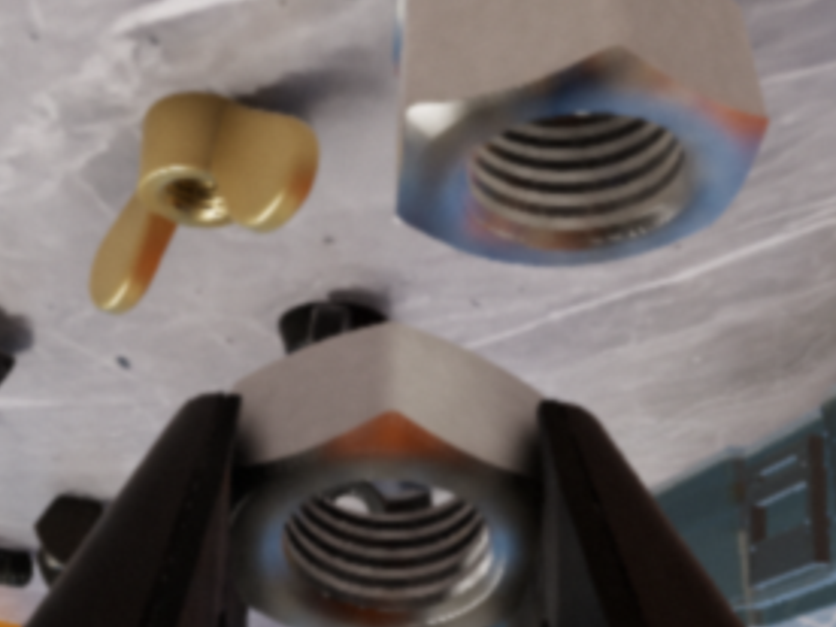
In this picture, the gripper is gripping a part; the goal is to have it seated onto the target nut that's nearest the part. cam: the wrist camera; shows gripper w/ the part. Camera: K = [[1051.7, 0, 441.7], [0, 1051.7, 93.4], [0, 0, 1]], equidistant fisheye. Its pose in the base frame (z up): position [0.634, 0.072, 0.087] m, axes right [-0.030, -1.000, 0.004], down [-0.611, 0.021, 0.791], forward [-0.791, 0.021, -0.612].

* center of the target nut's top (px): [575, 189]
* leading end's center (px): [386, 444]
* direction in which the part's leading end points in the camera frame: [-0.03, -0.42, 0.90]
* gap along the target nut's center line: 0.0105 m
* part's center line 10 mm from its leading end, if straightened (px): [384, 569]
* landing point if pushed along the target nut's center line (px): [389, 323]
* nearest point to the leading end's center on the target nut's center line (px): [587, 335]

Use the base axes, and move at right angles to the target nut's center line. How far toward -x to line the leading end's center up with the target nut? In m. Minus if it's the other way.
-0.0198

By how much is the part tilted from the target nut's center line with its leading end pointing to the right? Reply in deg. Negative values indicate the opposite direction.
-2

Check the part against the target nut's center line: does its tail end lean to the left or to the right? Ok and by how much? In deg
right, 2 deg

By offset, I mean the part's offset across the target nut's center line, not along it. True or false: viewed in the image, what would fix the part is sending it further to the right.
True

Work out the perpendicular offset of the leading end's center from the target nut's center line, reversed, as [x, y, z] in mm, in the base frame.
[19.8, -13.6, 0.0]

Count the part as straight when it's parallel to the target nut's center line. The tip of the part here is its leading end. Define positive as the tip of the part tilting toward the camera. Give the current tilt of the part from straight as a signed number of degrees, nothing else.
-27

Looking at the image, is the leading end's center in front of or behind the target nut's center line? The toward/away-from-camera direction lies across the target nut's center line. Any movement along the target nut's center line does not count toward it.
behind

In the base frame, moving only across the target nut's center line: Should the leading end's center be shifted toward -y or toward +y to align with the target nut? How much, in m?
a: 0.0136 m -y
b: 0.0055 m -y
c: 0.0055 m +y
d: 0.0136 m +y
a

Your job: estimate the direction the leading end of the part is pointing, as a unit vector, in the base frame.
[-0.46, 0.04, -0.89]
